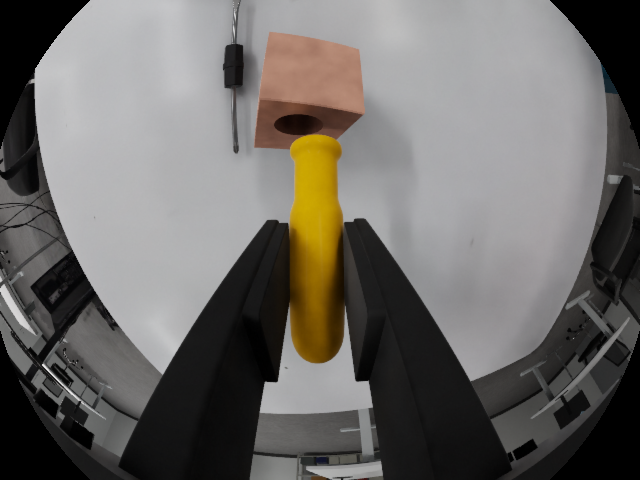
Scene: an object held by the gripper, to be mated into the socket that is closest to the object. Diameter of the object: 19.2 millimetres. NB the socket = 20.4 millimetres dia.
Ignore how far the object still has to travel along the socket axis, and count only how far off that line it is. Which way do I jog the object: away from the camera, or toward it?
away
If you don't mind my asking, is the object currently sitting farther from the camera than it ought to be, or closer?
closer
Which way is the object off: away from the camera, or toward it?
toward
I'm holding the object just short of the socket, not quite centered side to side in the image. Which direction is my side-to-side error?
Rightward.
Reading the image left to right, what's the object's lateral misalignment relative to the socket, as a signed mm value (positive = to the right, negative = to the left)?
+7 mm
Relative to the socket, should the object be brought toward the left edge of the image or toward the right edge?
It should be brought toward the left edge.
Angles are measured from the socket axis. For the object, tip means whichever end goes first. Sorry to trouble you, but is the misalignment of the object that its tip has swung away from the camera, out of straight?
Yes
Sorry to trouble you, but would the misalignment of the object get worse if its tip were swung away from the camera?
Yes
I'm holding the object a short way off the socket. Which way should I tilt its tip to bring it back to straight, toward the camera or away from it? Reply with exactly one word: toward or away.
toward
